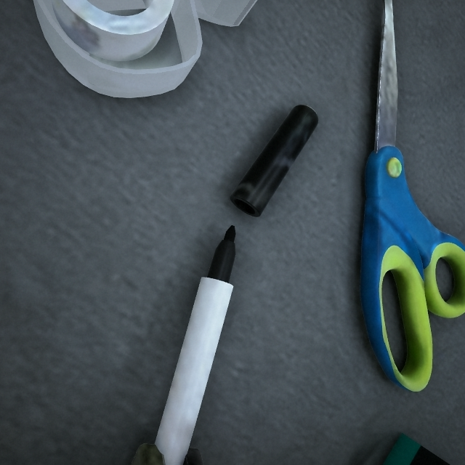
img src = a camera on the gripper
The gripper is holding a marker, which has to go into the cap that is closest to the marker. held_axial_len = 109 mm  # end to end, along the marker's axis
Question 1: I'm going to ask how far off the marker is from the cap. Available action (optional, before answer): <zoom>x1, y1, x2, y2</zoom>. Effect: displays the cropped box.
<zoom>170, 170, 300, 300</zoom>
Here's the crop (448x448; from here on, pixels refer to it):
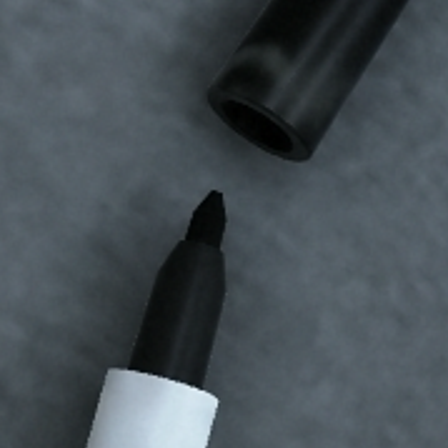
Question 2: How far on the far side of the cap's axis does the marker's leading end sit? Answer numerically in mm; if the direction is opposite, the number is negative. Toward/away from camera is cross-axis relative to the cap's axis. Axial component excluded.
-2
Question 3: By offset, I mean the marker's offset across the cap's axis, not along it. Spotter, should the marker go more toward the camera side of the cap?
No
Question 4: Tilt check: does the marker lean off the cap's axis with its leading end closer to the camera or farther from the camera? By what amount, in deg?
Farther, 5 degrees
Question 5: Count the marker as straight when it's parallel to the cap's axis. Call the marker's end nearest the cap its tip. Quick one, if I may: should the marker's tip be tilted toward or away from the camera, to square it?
Toward
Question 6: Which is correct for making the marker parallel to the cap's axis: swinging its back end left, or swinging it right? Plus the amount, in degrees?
Left, 17 degrees
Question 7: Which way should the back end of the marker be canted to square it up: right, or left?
It should be canted left.
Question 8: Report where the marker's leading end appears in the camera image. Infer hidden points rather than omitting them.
[216, 192]
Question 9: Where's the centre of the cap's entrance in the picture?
[256, 127]
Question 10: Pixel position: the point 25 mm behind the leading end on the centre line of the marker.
[158, 404]
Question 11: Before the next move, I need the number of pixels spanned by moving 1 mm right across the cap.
8.5
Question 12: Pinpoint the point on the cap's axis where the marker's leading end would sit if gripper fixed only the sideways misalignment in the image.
[212, 194]
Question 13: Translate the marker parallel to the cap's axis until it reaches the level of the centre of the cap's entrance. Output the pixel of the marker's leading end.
[261, 124]
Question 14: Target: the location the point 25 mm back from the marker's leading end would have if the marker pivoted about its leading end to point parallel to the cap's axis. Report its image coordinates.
[94, 377]
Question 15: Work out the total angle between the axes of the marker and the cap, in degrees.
18 degrees
